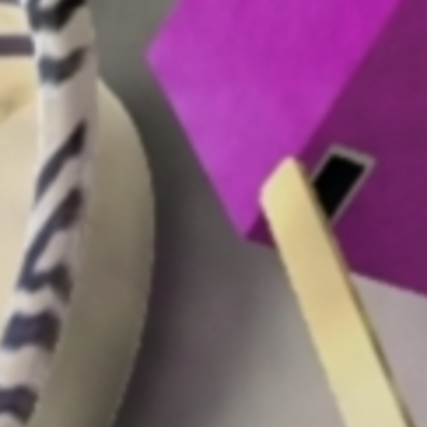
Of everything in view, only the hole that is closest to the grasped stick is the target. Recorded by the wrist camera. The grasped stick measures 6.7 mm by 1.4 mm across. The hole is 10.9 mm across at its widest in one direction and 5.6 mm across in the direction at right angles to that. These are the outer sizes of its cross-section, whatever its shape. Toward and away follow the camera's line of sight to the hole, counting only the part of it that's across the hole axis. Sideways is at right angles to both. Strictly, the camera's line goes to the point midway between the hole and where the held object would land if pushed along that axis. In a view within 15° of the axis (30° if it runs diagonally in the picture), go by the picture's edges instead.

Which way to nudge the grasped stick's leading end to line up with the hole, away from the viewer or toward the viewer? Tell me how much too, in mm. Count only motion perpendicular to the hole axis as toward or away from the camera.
9.2 mm away

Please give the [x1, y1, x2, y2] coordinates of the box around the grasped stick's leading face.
[257, 150, 299, 197]

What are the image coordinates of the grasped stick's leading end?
[278, 174]

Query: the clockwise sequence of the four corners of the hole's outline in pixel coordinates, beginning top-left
[331, 153], [367, 166], [321, 234], [285, 222]

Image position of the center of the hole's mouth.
[326, 194]

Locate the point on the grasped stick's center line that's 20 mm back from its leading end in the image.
[315, 266]

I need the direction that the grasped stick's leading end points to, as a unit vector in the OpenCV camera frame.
[-0.25, -0.51, 0.82]

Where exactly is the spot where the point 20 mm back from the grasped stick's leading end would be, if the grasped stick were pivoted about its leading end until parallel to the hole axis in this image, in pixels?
[336, 276]

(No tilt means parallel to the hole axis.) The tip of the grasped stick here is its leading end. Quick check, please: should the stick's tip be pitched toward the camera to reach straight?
Yes

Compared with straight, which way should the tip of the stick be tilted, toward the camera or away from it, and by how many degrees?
Toward the camera, 8°

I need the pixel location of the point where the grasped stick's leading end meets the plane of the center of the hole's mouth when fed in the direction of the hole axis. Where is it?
[270, 160]

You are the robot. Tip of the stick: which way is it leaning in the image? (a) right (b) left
a

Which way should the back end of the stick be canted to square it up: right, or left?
It should be canted right.

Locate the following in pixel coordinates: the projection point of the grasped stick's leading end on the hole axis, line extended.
[334, 208]

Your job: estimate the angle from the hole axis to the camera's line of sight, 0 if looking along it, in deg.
41
